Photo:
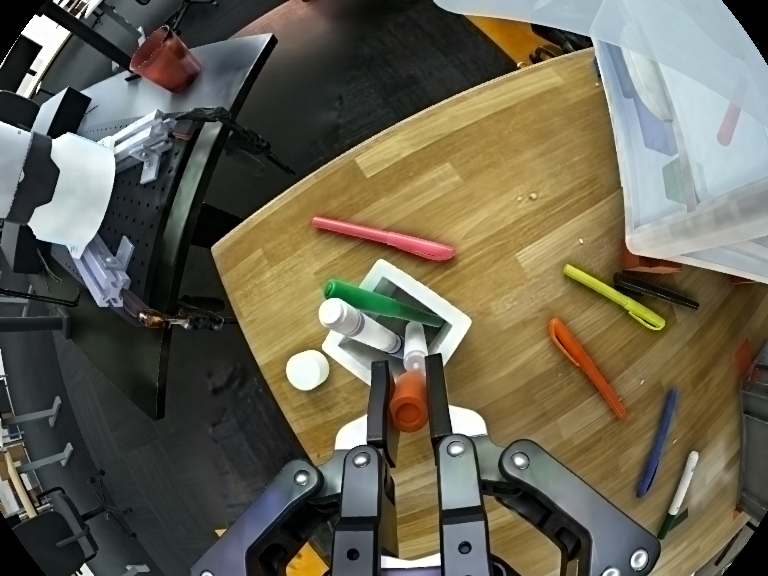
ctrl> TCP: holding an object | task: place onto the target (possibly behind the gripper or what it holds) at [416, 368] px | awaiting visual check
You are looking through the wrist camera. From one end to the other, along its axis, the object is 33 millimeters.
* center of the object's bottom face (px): (412, 387)
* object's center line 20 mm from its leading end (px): (410, 402)
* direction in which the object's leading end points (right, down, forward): [0.13, 0.03, 0.99]
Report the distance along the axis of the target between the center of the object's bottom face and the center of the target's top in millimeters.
Hard to tell from nearly end-on: roughly 10 to 27 mm. A look from the side would settle it.
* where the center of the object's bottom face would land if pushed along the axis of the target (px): (415, 376)
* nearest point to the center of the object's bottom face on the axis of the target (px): (413, 378)
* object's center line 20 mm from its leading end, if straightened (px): (408, 401)
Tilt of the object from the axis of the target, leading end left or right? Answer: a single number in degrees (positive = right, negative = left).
-2
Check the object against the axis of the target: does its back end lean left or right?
right
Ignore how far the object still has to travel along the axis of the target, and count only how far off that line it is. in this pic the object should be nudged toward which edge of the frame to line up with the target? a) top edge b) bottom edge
a
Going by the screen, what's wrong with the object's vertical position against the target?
It's low
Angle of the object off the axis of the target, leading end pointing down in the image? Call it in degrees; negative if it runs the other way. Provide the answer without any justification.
-1
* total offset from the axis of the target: 4 mm
